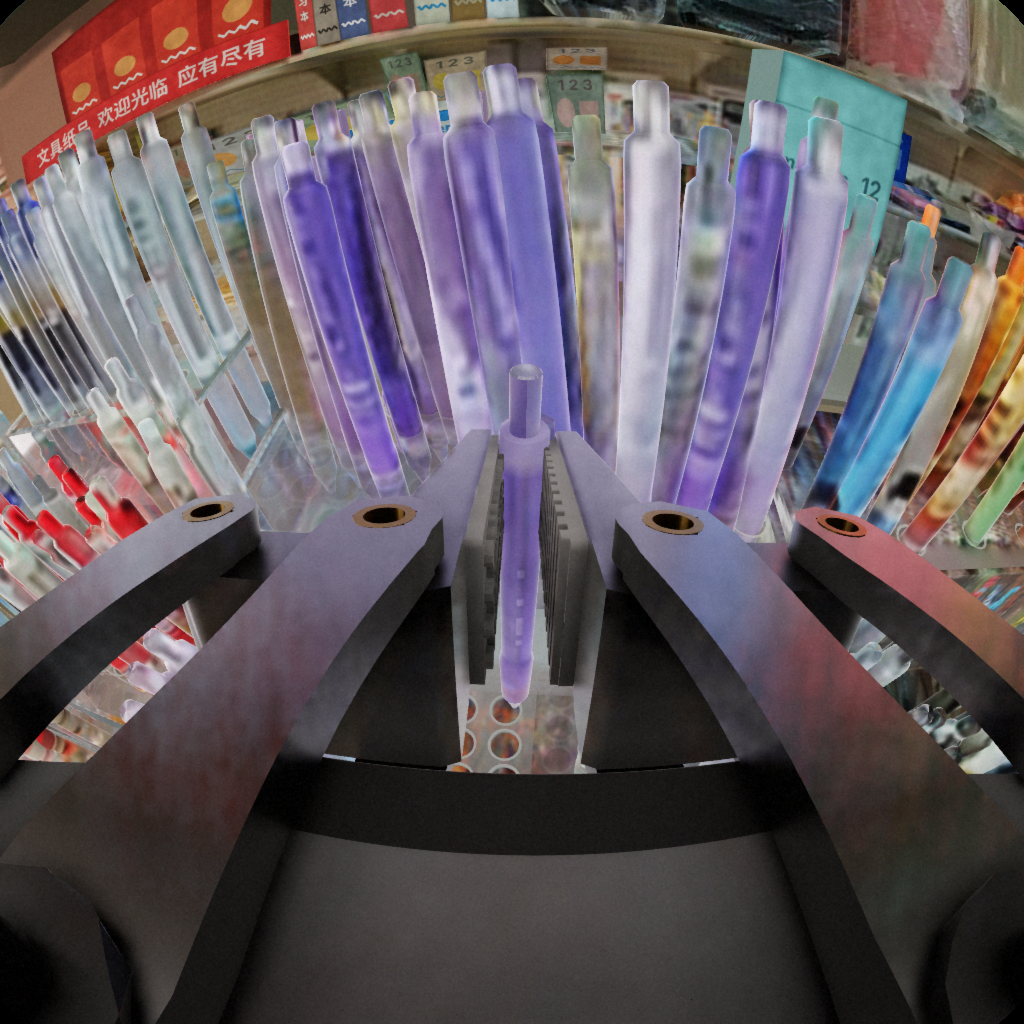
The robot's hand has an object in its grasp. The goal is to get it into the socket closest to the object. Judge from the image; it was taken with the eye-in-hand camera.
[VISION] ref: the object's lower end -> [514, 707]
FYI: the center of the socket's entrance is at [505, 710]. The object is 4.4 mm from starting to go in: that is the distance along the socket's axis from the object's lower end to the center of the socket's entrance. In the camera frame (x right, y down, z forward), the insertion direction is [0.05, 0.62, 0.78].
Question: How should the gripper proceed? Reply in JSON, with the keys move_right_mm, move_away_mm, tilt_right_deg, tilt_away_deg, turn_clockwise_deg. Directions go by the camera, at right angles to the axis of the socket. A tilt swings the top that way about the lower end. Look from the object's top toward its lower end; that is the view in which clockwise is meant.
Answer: {"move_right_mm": -3.7, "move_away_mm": 0.7, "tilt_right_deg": -5, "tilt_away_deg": -6, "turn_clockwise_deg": 0}
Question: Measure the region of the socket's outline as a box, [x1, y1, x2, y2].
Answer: [491, 696, 519, 723]
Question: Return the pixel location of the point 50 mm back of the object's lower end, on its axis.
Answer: [516, 647]
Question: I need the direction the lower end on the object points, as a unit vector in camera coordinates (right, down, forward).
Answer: [-0.01, 0.71, 0.70]
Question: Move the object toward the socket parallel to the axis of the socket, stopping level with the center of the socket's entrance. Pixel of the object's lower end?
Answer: [515, 709]
